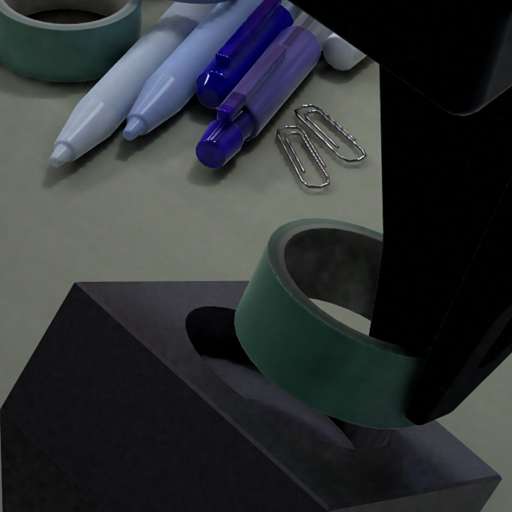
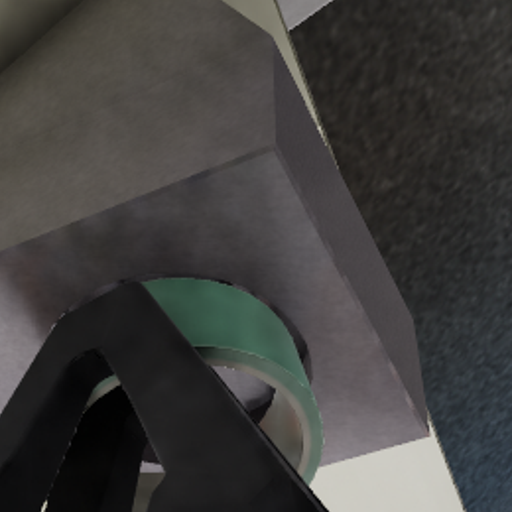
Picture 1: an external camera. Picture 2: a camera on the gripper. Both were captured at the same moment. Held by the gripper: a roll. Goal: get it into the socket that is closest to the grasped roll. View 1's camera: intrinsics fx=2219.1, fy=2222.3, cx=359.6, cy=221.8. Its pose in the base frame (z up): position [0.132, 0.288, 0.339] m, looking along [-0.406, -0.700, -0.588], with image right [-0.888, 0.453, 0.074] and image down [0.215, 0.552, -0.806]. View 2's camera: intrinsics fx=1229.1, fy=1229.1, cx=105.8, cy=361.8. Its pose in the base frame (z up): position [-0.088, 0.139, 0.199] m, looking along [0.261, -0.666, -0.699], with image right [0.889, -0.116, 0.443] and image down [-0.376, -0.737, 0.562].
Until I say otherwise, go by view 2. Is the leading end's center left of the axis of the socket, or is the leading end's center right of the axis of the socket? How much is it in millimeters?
1.5 mm left

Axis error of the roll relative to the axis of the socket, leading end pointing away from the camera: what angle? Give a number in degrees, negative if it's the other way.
6

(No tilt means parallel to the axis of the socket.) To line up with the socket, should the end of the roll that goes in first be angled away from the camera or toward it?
toward

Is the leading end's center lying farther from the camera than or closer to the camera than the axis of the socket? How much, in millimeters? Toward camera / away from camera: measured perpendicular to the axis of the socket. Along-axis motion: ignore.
8.1 mm closer

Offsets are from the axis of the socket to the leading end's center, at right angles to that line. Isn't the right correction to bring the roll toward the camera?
No
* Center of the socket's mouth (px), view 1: (288, 376)
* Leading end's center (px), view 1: (338, 356)
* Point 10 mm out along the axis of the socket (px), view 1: (314, 335)
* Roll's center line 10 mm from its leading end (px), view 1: (359, 315)
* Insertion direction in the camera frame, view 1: [-0.51, 0.82, 0.27]
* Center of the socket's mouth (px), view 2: (175, 376)
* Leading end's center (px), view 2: (165, 388)
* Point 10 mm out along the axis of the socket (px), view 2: (173, 419)
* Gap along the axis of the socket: 10.9 mm
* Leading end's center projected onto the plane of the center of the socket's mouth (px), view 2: (168, 341)
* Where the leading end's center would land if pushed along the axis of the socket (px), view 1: (309, 401)
